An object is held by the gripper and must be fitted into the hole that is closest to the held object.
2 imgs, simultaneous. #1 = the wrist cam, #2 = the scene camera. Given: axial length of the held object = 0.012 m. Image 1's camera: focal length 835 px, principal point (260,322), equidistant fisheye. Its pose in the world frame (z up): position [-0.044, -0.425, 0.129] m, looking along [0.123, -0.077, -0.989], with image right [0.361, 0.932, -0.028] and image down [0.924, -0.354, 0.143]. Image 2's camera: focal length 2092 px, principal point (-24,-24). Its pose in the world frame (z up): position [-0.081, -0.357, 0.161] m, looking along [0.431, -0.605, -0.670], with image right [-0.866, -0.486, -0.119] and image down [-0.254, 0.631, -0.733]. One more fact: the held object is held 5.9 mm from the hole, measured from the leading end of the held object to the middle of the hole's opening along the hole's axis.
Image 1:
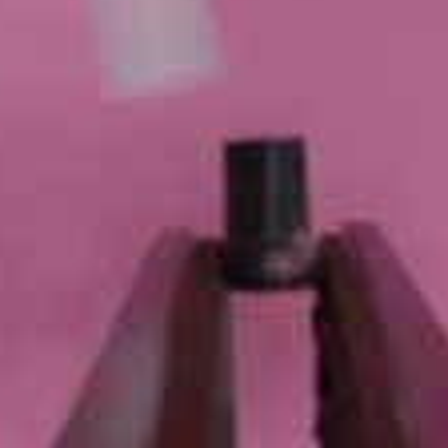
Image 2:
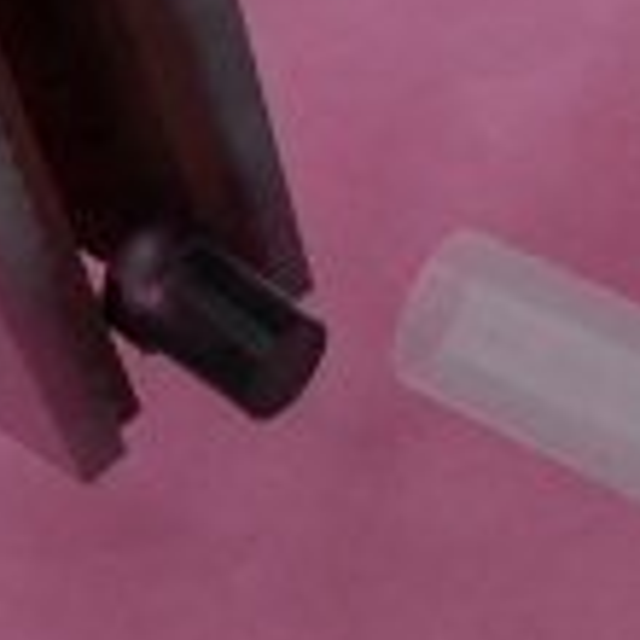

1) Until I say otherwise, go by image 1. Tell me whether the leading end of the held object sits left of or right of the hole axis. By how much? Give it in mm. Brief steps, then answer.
Leading end at (263,141), hole at (164,84)
Gap along the axis ≈ 5.9 mm
Pushed straight in, it lands at (249,71)
Its miss has a component of 86.0 px right
Scale that way ≈ 12.45 px/mm
Offset = 86.0 / 12.45 = 6.9 mm
Answer: Right, 6.9 mm

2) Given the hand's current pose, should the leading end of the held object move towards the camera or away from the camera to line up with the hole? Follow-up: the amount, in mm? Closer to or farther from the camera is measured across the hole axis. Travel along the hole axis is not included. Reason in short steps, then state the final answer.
Image 1: leading end at (263,141), hole at (164,84)
Image 2: leading end at (287,370), hole at (436,303)
Let g be the gap along the axis, d the offset away from image 1's camera, and s the offset to the right in image 1
s ≈ 6.9 mm
In image 1 it looks 6.2 mm out along the axis: 0.99 g + 0.14 d - 0.01 s = 6.2
In image 2 it looks 7.3 mm across the axis (down is positive): 0.53 d + 0.85 s = 7.3
Solving: g = 5.9 mm, d = 2.7 mm
Answer: Towards, 2.7 mm

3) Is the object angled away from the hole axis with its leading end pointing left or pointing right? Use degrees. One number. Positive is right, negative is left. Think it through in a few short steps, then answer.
Leading end at (263,141)
10 mm back along its center line: (269,263)
If it were straight, that would be at (287,261)
The difference has a component of 18.4 px left
At about 12.09 px/mm, that's 18.4 / 12.09 = 1.5 mm
Its tail end leans asin(1.5 / 10) = 9° that way, so its leading end points right
Answer: 9

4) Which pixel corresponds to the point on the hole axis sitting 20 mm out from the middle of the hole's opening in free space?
(215,331)

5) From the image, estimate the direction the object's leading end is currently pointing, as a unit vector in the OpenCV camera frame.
[-0.05, -0.99, -0.15]

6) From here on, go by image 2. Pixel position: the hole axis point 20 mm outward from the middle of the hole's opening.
(153,169)

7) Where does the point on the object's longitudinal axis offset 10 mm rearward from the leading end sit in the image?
(163,281)

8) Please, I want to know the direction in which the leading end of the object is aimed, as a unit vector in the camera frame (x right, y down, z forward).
[0.67, 0.43, -0.61]

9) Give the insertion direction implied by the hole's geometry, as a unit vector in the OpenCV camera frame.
[0.77, 0.34, -0.54]

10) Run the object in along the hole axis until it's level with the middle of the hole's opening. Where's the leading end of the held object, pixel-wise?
(375,416)
